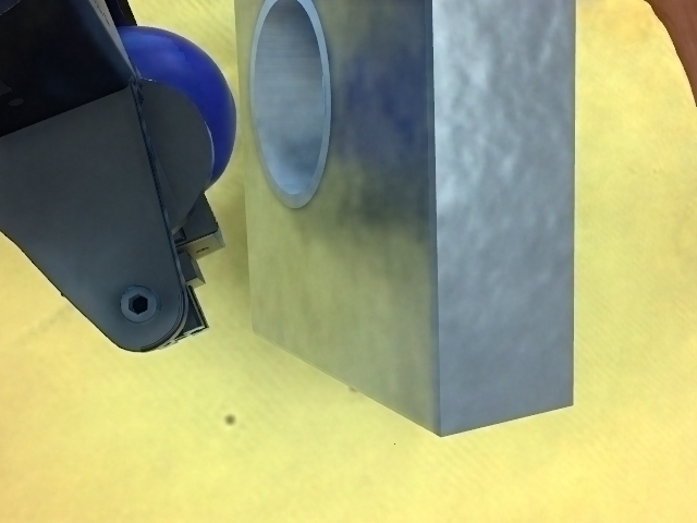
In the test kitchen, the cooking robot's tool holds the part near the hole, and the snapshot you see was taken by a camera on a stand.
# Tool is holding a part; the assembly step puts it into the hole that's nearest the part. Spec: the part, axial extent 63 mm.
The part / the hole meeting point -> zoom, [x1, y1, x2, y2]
[40, 0, 380, 340]
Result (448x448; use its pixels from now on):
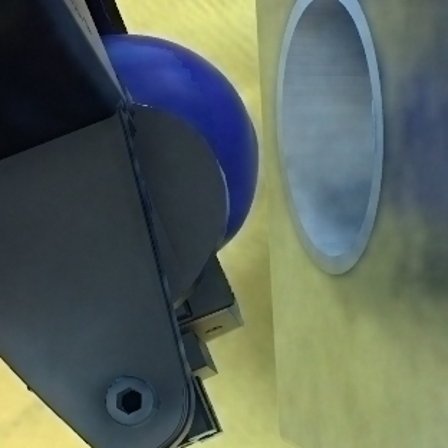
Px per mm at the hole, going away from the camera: 2.5
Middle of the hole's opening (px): (324, 129)
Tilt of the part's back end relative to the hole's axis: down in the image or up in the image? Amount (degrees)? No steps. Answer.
17.0 degrees down
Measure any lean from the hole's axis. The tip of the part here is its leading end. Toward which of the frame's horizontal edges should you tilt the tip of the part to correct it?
Toward the bottom edge
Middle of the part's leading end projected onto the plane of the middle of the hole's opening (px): (305, 122)
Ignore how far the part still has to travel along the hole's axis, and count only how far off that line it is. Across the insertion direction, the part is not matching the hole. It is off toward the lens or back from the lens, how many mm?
Back from the lens, 7.9 mm.
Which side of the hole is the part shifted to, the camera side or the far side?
The far side, 7.9 mm.
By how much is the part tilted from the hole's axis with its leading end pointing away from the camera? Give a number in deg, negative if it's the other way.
-23.0
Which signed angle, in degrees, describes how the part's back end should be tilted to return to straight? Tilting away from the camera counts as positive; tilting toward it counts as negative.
-23.0°
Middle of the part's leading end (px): (252, 122)
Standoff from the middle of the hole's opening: 9.2 mm
